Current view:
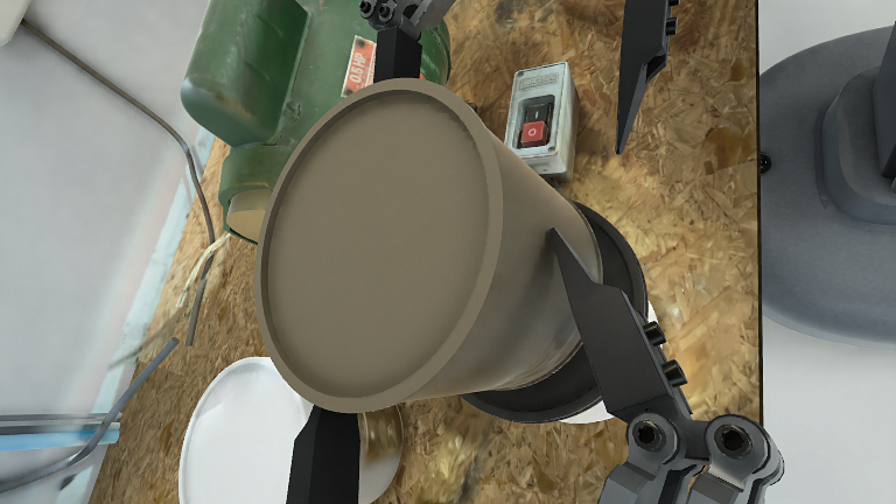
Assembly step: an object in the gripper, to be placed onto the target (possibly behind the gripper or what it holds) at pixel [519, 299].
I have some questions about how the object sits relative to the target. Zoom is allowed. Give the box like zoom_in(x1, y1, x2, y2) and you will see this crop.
zoom_in(270, 24, 750, 504)
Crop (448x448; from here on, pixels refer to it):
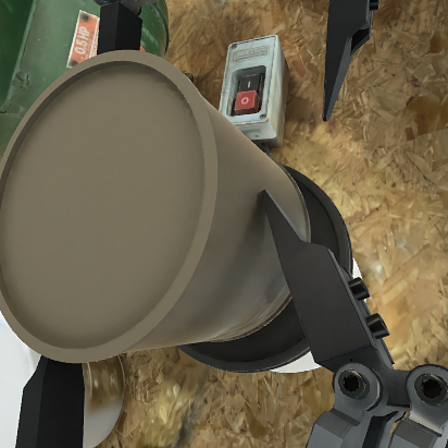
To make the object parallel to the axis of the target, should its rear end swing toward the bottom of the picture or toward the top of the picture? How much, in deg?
5° up
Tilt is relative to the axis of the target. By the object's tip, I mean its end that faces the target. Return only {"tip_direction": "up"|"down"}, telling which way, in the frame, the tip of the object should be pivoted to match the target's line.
{"tip_direction": "down"}
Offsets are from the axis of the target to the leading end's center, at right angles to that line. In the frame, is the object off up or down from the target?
up
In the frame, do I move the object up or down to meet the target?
down
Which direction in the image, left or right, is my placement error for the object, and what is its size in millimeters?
Left, 6.8 mm
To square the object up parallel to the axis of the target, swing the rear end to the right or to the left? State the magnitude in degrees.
6° right
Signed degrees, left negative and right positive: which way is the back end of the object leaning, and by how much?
-6°
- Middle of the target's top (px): (232, 256)
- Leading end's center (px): (208, 237)
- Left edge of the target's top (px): (148, 266)
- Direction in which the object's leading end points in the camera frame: [0.56, 0.20, 0.80]
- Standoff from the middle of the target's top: 17.9 mm
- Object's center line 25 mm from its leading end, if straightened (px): (188, 225)
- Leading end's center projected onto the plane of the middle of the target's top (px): (220, 245)
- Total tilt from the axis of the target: 7°
